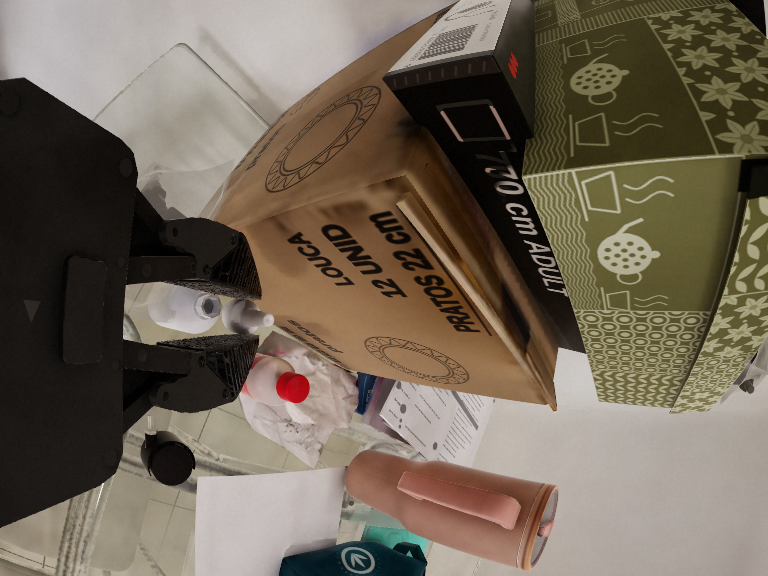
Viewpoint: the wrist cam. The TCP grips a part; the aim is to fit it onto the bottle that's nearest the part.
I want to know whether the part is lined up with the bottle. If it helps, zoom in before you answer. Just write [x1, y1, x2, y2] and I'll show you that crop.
[190, 270, 310, 390]
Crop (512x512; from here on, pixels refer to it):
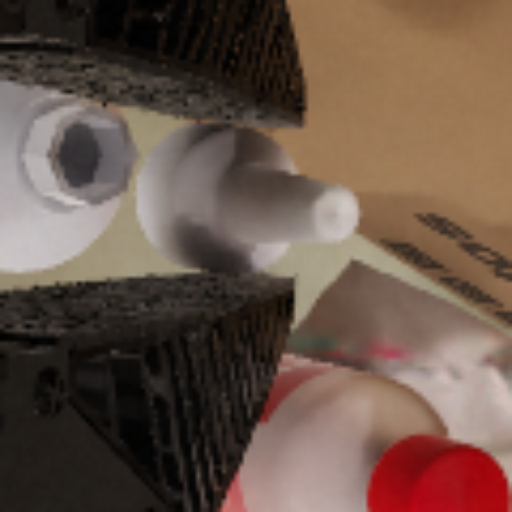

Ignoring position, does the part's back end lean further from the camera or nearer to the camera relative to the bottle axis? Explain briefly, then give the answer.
Leading end at (200, 196)
30 mm back along its center line: (292, 208)
If it were straight, that would be at (310, 203)
The difference has a component of 17.2 px nearer to the camera
At about 7.32 px/mm, that's 17.2 / 7.32 = 2.3 mm
Its back end leans asin(2.3 / 30) = 4° that way, so its leading end points further from the camera
Answer: Nearer

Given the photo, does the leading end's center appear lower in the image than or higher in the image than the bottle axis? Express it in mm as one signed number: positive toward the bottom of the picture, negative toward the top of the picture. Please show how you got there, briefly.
Leading end at (200, 196), bottle at (93, 155)
Gap along the axis ≈ 25.4 mm
Pushed straight on, it lands at (127, 191)
Its miss has a component of 34.8 px toward the bottom of the picture
Scale that way ≈ 6.87 px/mm
Offset = 34.8 / 6.87 = 5.1 mm
Answer: +5.1

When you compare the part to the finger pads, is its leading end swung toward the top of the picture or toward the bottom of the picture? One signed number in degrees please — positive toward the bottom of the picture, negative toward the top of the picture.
0

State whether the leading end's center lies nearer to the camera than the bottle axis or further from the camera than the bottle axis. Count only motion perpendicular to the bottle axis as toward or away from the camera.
Further

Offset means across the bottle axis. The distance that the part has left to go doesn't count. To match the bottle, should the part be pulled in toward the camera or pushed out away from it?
Pulled in

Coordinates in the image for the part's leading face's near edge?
(132, 194)

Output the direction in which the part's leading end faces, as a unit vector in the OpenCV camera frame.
[-0.71, 0.02, 0.71]

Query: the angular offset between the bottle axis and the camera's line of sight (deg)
22°

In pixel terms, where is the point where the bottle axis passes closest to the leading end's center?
(163, 156)

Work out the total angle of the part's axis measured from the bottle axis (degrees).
5°
